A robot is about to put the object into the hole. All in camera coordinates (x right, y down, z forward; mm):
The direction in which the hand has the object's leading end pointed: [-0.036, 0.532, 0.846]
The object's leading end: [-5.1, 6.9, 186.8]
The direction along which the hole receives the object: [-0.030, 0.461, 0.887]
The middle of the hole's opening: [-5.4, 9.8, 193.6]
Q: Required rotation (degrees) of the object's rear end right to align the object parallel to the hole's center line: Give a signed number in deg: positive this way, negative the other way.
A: 0
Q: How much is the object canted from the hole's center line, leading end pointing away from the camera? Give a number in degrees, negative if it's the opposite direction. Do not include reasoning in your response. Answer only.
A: -5
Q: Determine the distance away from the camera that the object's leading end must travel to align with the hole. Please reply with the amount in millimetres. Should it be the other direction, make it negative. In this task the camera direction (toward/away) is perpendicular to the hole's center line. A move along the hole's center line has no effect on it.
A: +1
